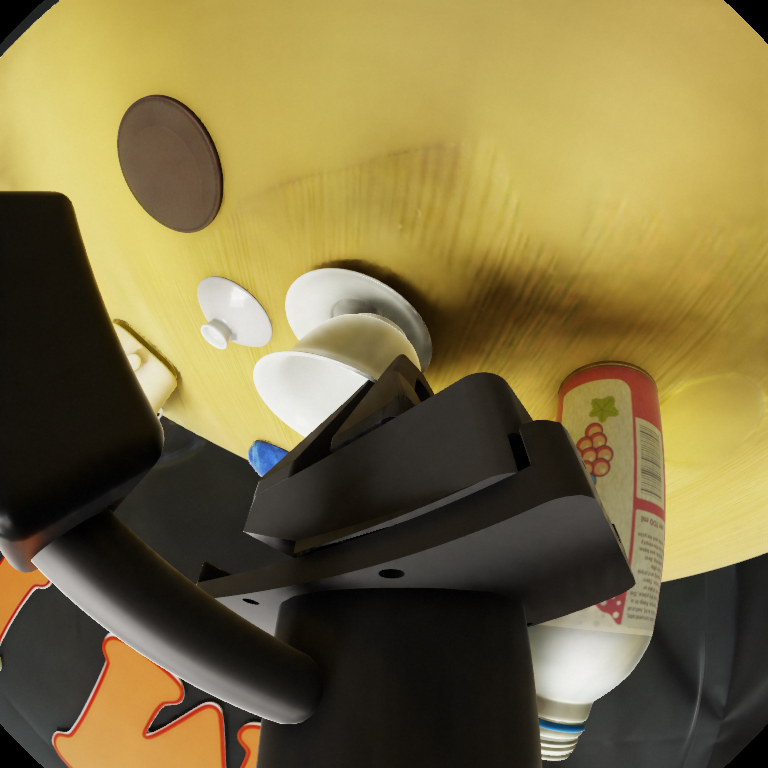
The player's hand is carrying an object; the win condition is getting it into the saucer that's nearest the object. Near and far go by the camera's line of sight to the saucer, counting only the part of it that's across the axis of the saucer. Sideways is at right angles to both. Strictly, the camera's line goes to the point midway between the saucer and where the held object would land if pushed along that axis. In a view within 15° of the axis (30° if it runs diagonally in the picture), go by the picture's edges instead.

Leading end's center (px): (376, 338)
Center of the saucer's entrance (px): (353, 335)
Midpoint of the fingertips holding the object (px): (401, 370)
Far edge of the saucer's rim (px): (336, 369)
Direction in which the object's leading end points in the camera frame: [0.34, -0.77, 0.54]
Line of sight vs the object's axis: 51 deg
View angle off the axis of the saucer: 53 deg
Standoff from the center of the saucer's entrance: 5.8 mm
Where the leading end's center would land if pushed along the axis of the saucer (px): (380, 330)
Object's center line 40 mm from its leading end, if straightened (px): (345, 397)
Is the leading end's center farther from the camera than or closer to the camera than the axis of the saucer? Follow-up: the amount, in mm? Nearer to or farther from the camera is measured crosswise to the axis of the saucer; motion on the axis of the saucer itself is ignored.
Closer, 14.9 mm
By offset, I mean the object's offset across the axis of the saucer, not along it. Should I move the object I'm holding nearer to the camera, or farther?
I should move it farther.
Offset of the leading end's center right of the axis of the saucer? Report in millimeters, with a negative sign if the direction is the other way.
11.7
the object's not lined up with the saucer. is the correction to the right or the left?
to the left
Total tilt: 1 deg
